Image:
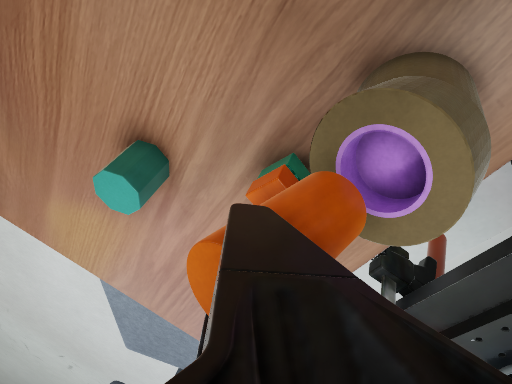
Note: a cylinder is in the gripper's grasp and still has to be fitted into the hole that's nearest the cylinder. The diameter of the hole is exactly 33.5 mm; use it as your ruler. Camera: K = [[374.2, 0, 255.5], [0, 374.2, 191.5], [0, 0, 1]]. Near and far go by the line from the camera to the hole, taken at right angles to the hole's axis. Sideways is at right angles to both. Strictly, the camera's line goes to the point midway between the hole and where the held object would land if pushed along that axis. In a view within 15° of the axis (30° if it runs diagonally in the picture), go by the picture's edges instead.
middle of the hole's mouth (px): (380, 172)
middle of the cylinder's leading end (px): (330, 207)
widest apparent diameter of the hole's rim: 89 px
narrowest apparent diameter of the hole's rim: 79 px
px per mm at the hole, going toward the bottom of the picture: 2.6
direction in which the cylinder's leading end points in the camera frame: [0.62, -0.34, 0.71]
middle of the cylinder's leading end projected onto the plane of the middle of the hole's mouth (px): (352, 189)

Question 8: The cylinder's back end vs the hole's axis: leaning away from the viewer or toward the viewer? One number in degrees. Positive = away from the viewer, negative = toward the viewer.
0

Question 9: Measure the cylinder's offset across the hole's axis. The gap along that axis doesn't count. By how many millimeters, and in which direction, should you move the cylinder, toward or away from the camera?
14.6 mm toward the camera

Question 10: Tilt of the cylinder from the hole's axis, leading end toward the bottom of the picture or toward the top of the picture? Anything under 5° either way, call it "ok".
ok
